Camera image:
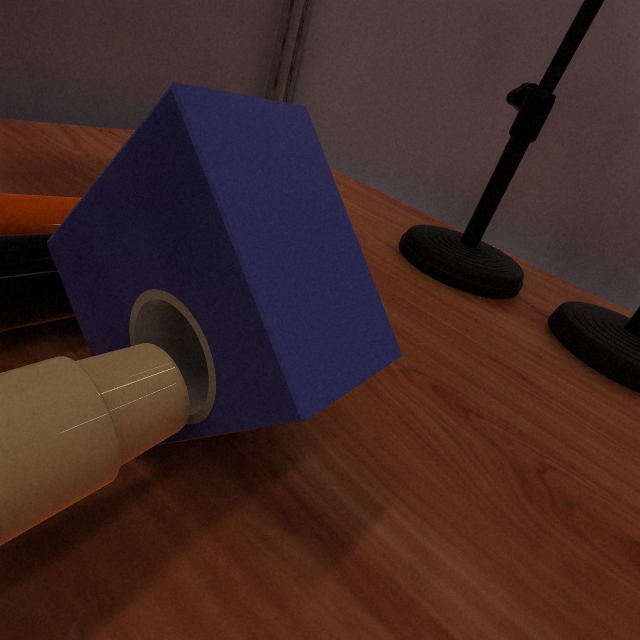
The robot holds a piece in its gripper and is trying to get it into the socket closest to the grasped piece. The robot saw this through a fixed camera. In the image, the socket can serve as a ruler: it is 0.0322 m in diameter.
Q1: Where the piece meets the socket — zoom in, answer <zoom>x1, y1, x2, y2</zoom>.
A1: <zoom>0, 250, 290, 540</zoom>
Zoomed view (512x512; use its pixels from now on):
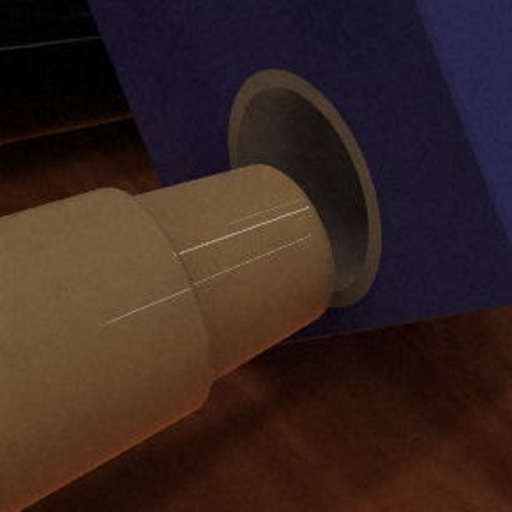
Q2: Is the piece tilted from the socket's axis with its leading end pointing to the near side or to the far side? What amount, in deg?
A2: 0°
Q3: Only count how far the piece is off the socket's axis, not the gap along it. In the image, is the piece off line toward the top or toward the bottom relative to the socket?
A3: Toward the bottom
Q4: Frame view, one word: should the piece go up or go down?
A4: up
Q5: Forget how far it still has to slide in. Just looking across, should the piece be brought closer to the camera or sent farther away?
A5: closer
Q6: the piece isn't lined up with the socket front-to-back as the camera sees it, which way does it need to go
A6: forward, toward the camera
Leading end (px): (285, 241)
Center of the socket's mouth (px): (298, 191)
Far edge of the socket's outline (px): (251, 212)
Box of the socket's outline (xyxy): [237, 87, 368, 291]
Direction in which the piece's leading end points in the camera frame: [0.60, -0.25, 0.76]
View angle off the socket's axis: 60°
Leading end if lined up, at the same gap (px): (281, 197)
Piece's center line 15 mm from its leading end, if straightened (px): (189, 281)
